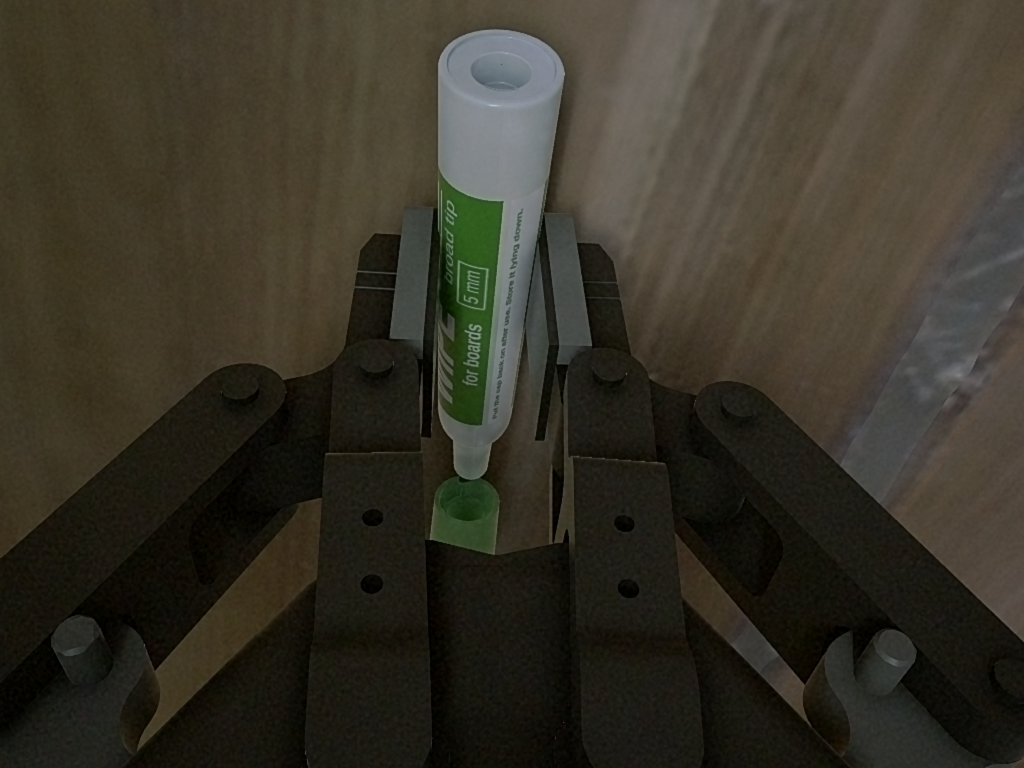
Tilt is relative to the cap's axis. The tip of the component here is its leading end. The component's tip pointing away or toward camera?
away

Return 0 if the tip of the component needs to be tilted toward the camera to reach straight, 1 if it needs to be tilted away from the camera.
0

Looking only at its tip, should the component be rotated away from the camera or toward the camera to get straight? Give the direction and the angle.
Toward the camera, 12°

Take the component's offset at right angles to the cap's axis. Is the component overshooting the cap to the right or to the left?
left

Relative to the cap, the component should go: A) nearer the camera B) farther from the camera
A

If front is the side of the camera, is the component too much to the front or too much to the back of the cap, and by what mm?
Too much to the back, 5.4 mm.
